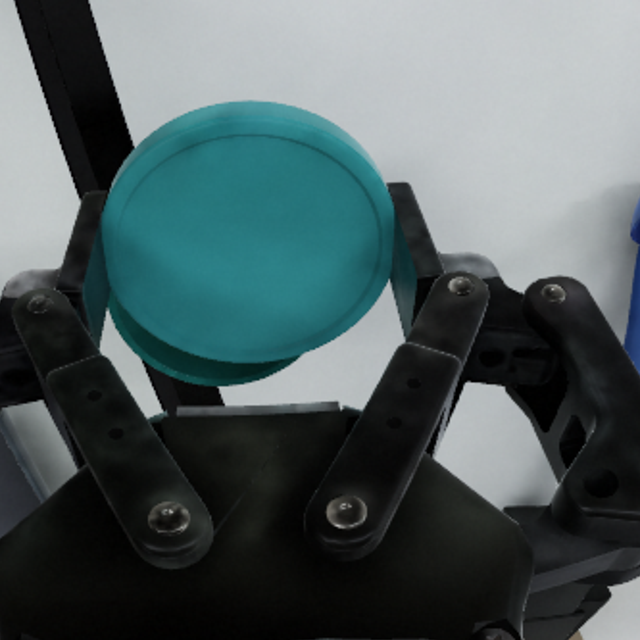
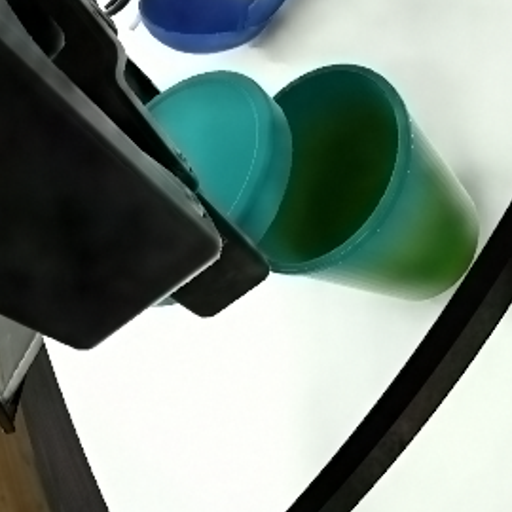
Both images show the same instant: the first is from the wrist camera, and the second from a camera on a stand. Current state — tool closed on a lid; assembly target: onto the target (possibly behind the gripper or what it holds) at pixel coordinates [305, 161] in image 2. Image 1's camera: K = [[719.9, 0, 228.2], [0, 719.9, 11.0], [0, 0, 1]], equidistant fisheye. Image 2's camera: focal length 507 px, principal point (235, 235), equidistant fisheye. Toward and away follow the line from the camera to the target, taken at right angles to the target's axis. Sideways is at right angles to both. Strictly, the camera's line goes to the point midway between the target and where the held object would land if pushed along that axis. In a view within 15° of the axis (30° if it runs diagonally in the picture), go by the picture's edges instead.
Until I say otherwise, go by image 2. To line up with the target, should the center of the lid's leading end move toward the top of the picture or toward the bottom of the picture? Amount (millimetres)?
up, 23.3 mm
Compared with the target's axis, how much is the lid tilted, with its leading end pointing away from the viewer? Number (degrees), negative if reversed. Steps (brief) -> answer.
If it were straight, the lid would be seen about 57° from end-on
It's seen about 53° from end-on
Its back end leans 57 - 53 = 4° toward the viewer, so its leading end points away from the viewer
Final answer: +4
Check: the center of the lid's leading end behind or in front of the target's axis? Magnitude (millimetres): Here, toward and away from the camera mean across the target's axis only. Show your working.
Image 2: leading end at (185, 188), target at (305, 161)
Image 1: leading end at (248, 233), target at (218, 294)
Let g be the gap along the axis, d the offset away from image 2's camera, and s the offset downward in image 2
s ≈ 23.3 mm
In image 2 it looks 25.0 mm out along the axis: 0.73 g + 0.68 d - 0.07 s = 25.0
In image 1 it looks 6.9 mm across the axis (right is positive): 0.92 d - 0.39 s = 6.9
Solving: g = 20.3 mm, d = 17.4 mm
Final answer: behind, 17.4 mm
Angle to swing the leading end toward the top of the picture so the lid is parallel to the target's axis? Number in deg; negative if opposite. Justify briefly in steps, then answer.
Leading end at (185, 188)
10 mm back along its center line: (162, 172)
If it were straight, that would be at (158, 176)
The difference has a component of 5.7 px toward the top of the picture
At about 3.56 px/mm, that's 5.7 / 3.56 = 1.6 mm
Its back end leans asin(1.6 / 10) = 9° that way, so its leading end points toward the bottom of the picture
Final answer: +9
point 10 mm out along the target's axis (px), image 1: (218, 310)
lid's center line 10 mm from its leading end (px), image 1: (249, 255)
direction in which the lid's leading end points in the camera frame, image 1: [0.01, -0.25, 0.97]
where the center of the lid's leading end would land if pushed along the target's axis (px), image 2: (235, 211)
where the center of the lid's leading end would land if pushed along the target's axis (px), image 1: (246, 205)
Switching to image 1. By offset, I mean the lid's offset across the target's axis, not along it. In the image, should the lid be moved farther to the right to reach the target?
No
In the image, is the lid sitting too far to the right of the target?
Yes
